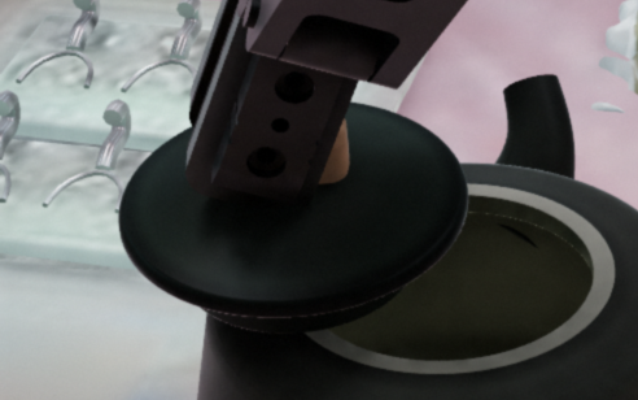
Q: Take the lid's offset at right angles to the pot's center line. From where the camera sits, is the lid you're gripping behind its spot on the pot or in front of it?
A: Behind
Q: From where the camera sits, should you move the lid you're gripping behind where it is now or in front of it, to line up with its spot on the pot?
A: In front
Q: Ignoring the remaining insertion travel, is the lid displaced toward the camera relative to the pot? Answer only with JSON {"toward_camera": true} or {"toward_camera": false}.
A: {"toward_camera": false}
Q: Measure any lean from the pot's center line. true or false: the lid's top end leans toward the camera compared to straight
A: true
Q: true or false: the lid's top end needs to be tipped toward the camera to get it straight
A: false
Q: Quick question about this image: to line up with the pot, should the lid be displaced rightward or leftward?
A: It should be displaced rightward.
